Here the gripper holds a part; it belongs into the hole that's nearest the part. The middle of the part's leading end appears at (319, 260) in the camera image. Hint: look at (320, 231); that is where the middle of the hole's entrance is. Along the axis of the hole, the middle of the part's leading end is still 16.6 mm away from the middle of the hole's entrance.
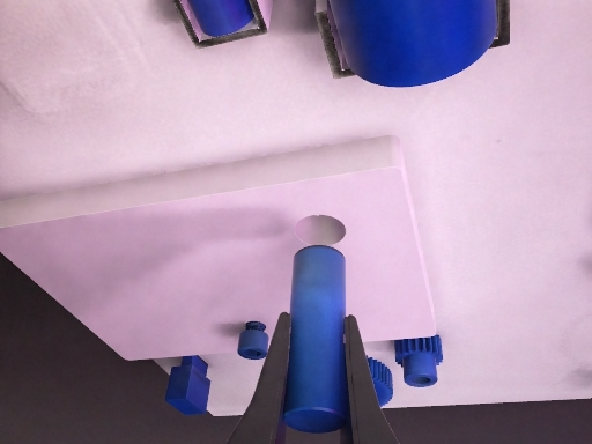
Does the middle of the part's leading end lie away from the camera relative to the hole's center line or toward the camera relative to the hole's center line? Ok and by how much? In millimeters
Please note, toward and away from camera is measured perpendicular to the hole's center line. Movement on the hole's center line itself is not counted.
toward, 7.1 mm
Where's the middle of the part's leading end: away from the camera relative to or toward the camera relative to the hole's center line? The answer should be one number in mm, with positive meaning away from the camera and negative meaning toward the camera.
-7.1
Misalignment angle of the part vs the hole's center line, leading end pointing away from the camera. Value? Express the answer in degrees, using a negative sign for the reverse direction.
2
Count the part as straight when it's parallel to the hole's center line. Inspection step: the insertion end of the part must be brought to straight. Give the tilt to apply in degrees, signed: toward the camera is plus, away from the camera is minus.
2°
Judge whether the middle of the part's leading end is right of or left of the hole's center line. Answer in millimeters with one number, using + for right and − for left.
0.1
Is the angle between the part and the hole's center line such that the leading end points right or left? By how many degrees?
left, 1°
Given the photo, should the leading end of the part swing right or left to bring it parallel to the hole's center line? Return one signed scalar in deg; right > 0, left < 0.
1
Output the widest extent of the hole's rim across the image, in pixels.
50 px
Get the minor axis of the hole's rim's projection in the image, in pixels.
31 px
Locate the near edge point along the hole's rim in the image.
(320, 215)
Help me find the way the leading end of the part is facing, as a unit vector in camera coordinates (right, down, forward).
[0.05, -0.76, 0.65]
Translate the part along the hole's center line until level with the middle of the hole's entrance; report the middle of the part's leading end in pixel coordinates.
(321, 217)
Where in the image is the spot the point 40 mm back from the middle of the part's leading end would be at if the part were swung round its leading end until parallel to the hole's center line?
(314, 386)
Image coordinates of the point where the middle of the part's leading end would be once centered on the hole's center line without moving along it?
(318, 273)
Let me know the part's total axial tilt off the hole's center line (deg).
2°
